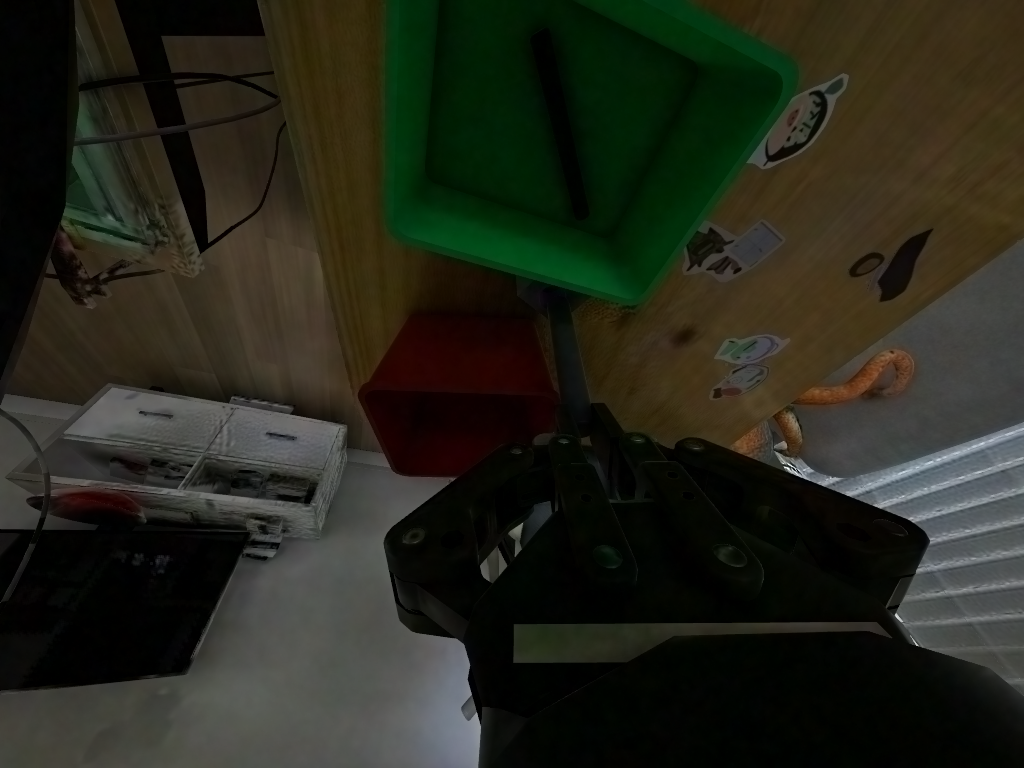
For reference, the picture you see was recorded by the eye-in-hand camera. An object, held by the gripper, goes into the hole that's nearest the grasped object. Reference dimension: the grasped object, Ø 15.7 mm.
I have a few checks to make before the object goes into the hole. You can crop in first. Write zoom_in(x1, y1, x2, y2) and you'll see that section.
zoom_in(500, 250, 600, 350)
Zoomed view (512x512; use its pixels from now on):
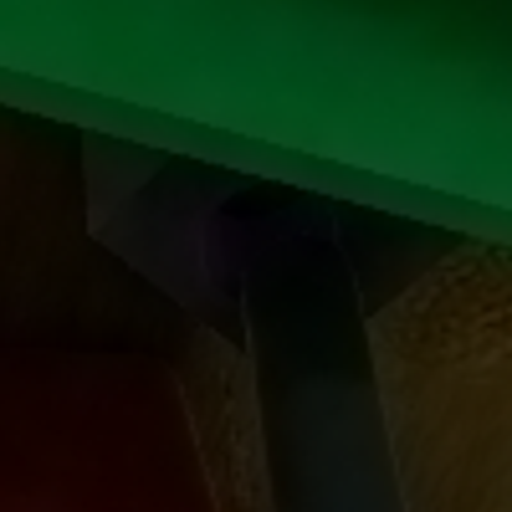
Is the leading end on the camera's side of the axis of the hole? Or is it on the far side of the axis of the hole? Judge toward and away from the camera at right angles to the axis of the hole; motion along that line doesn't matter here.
far side
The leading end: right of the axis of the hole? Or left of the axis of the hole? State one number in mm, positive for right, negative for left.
2.7
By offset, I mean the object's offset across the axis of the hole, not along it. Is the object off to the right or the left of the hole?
It's off to the right.
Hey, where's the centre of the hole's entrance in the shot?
(269, 245)
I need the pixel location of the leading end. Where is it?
(295, 276)
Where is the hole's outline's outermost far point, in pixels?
(280, 303)
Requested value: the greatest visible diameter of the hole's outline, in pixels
145
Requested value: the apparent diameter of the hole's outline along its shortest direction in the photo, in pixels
118
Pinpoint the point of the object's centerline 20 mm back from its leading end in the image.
(312, 369)
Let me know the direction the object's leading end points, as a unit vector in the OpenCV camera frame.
[-0.02, -0.77, 0.64]
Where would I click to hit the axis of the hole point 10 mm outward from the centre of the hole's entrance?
(277, 288)
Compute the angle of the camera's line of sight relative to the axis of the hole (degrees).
35
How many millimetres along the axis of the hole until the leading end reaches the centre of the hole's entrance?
2.6 mm
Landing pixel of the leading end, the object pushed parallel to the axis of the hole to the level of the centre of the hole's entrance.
(293, 265)
